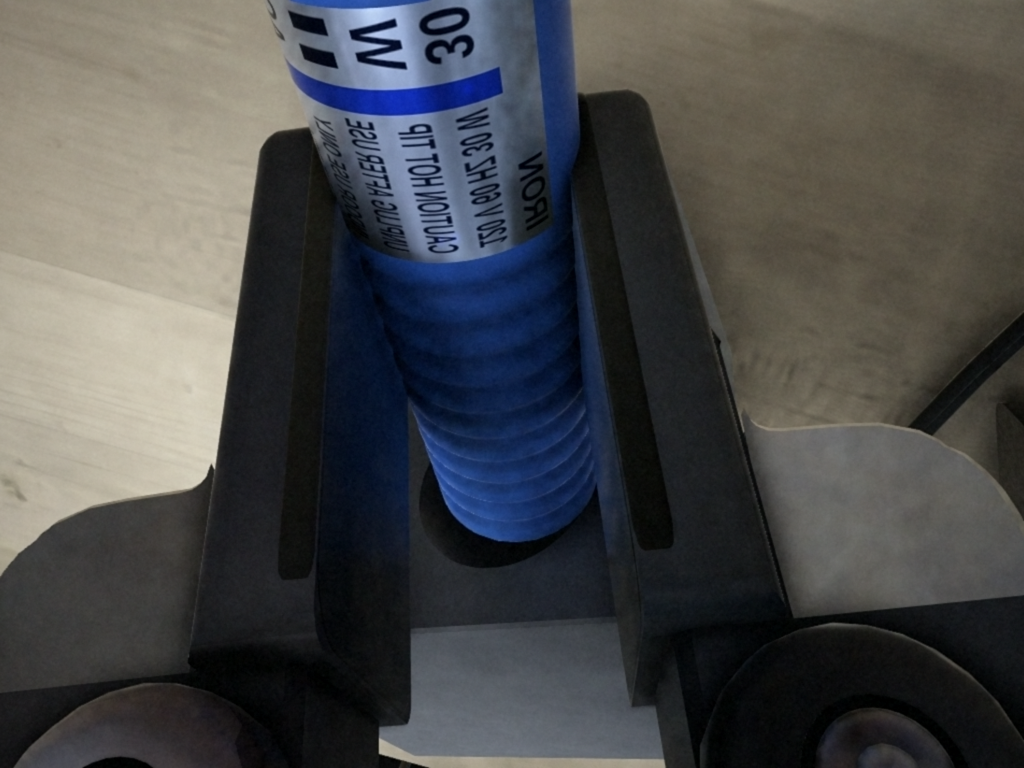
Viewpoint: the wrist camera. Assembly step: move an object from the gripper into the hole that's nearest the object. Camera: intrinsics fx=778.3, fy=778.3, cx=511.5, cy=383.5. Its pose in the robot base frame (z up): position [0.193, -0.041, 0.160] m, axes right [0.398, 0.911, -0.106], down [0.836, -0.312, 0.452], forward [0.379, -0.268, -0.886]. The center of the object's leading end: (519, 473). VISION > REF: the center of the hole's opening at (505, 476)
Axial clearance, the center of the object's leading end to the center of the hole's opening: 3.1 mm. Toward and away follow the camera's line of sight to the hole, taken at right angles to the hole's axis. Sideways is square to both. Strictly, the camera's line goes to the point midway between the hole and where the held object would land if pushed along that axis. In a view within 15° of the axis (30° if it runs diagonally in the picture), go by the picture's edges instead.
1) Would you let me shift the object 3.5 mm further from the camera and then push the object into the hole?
No. Tilt the object's rear end 14 deg to the left and 10 deg further from the camera, pivoting on its leading end. Then make that move, and guide it straight in.
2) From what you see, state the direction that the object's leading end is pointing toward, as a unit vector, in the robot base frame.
[0.86, -0.30, -0.41]
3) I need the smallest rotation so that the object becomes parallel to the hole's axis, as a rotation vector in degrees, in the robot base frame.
[7, -2, 16]
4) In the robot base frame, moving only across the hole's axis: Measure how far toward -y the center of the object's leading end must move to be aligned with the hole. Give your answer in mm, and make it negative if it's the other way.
2.9
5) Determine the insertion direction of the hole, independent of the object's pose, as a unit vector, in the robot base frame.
[0.92, 0.00, -0.40]
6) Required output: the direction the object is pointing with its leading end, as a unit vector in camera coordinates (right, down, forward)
[0.12, 0.63, 0.77]
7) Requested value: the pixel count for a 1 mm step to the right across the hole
9.0
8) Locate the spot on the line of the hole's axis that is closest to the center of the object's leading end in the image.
(493, 462)
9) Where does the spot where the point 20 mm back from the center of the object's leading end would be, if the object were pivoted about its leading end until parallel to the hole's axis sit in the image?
(427, 358)
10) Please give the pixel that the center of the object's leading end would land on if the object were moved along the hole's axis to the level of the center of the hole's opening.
(530, 487)
